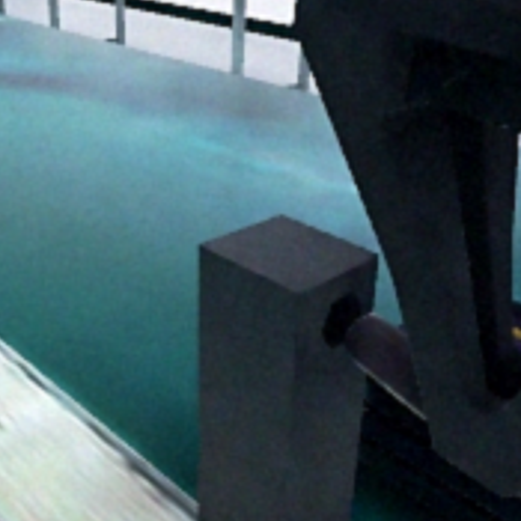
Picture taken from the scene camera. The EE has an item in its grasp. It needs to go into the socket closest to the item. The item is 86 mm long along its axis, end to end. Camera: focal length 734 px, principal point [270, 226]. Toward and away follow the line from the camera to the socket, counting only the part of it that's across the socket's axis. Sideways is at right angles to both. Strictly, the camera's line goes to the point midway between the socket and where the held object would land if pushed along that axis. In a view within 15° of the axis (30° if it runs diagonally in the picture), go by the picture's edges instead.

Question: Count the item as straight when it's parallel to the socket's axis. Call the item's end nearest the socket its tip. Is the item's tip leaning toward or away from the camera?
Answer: It's leaning toward the camera.
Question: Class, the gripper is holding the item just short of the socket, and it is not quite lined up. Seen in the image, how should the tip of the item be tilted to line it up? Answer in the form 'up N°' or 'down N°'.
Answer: down 11°
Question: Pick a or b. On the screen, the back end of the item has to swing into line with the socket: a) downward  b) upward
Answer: b
